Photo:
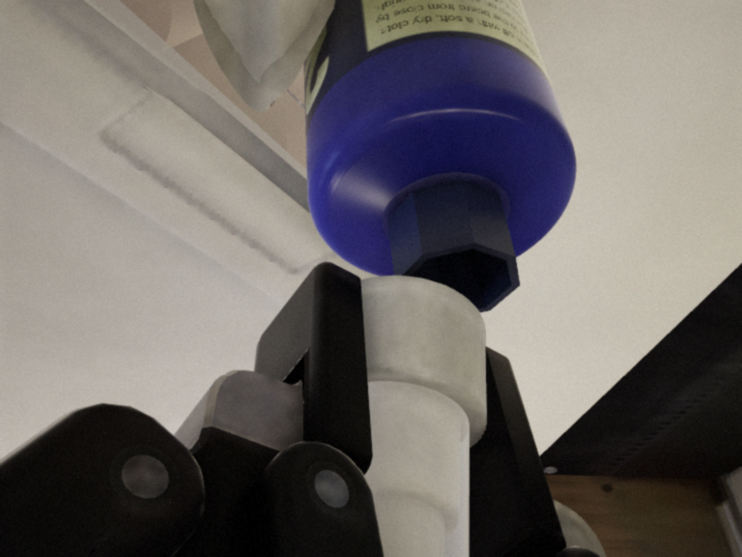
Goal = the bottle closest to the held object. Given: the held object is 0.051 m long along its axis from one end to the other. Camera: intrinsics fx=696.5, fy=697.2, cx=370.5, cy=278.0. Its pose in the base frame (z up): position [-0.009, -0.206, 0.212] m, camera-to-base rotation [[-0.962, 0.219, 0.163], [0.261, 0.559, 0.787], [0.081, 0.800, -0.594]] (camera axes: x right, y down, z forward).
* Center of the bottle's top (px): (458, 284)
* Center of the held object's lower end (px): (400, 331)
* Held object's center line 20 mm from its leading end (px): (392, 440)
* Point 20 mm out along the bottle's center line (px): (478, 388)
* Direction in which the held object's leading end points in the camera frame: [0.09, -0.74, 0.67]
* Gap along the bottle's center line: 8.7 mm
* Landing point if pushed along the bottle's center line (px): (395, 288)
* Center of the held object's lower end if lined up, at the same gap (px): (466, 326)

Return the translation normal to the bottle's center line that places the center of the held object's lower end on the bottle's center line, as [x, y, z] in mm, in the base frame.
[-10.7, 2.8, 0.0]

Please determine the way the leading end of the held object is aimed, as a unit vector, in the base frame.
[-0.14, 0.14, -0.98]

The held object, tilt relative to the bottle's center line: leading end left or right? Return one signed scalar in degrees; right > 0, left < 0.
+9

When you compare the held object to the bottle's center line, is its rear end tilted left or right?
Left

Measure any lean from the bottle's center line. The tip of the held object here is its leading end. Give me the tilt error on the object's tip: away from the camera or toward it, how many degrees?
Away from the camera, 7°

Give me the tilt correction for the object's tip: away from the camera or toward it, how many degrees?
Toward the camera, 7°

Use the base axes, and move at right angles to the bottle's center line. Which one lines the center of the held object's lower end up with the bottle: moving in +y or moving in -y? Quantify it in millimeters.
2.8 mm +y
